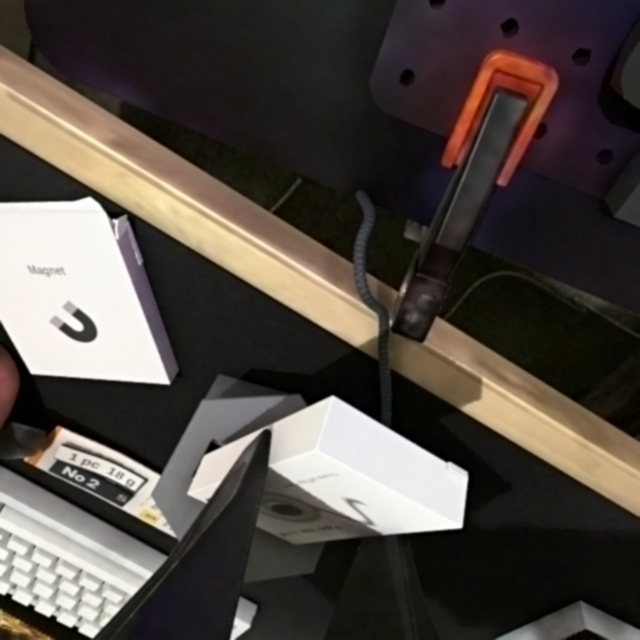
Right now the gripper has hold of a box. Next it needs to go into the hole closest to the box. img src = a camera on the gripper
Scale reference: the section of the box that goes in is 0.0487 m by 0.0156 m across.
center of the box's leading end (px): x=250, y=501
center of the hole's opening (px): x=257, y=484
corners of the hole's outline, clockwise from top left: x=211, y=438, x=319, y=491, x=302, y=530, x=191, y=476
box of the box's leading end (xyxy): [186, 455, 306, 545]
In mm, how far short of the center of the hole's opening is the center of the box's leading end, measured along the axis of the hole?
Can't tell exactly when looking along the axis: probably 0 to 17 mm. A side view would settle it.
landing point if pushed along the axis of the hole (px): x=247, y=500
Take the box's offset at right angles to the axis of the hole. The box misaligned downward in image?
Yes
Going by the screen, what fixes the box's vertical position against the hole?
Bring it higher
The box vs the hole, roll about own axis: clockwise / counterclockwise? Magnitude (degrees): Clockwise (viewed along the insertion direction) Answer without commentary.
2° counterclockwise
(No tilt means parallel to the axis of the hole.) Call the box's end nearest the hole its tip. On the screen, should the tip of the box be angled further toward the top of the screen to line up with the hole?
Yes
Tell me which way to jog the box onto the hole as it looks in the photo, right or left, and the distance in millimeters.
Right, 3.6 millimeters
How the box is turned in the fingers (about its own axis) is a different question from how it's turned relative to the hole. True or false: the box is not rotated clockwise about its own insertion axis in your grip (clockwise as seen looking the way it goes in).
True
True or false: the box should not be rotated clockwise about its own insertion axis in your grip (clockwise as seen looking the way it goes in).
False
